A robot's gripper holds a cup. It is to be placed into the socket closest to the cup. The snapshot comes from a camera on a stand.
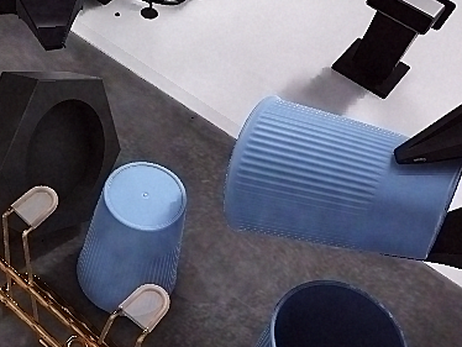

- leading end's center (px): (254, 165)
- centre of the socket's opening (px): (67, 158)
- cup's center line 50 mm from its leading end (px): (335, 184)
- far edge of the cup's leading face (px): (274, 174)
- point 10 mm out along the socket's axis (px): (77, 161)
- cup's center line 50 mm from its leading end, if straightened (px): (333, 186)
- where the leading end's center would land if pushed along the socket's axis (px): (93, 123)

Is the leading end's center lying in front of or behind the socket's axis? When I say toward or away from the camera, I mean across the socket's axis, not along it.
behind

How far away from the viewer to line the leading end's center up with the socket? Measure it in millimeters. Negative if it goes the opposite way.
-18.8

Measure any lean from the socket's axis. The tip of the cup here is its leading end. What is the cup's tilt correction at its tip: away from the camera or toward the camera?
The tip needs 2° away from the camera.

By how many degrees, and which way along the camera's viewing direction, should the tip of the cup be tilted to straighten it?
2° away from the camera

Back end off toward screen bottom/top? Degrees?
Toward screen top, 2°

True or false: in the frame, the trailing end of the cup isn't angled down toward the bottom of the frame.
True

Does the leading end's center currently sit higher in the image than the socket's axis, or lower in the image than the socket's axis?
higher
